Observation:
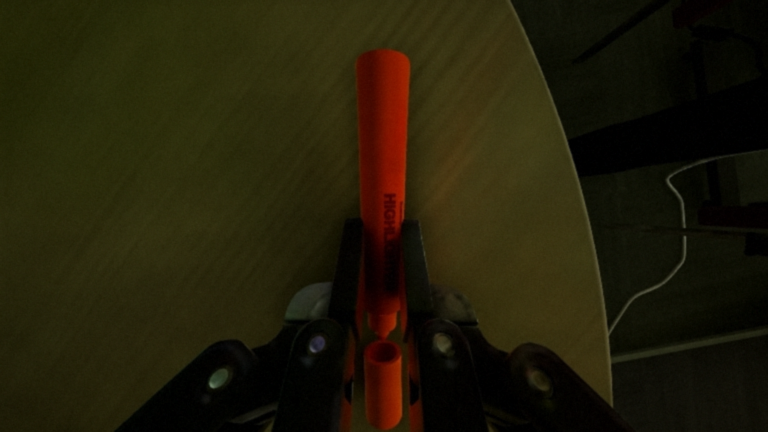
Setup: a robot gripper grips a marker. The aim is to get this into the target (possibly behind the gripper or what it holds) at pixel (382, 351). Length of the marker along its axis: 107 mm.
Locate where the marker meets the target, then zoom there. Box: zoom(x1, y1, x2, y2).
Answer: zoom(330, 250, 470, 390)
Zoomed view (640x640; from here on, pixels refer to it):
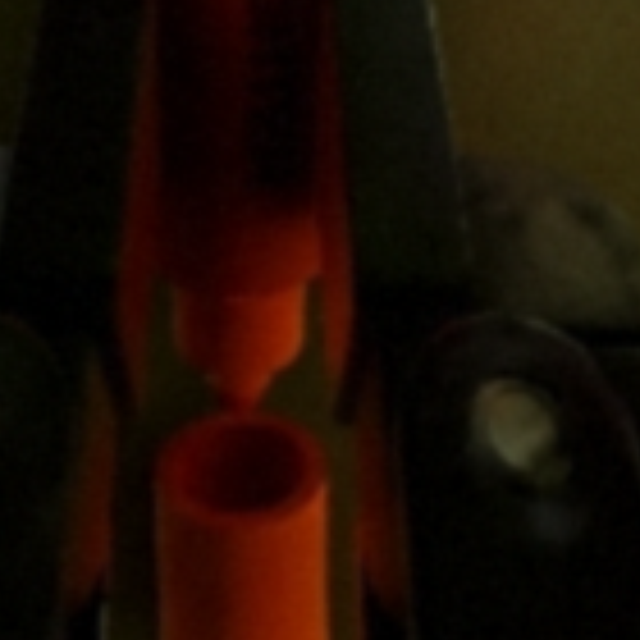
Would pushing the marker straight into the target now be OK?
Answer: Not yet. Tilt the marker's back end 7° to the far side, pivoting on its leading end. Then push it straight in.
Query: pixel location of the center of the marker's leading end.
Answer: (238, 421)
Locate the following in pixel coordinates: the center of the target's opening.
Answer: (240, 464)
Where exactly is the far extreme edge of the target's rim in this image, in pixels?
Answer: (239, 422)
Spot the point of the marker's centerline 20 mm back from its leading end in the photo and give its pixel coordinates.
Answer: (238, 224)
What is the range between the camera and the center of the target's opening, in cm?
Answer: 11.0 cm
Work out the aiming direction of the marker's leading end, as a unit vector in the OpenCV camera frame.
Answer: [0.00, 0.98, 0.18]
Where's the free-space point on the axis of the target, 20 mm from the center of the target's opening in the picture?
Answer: (235, 255)
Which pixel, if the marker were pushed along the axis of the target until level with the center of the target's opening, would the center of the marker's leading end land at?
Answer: (239, 462)
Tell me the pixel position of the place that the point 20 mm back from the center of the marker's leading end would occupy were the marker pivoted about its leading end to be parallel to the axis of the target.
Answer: (233, 211)
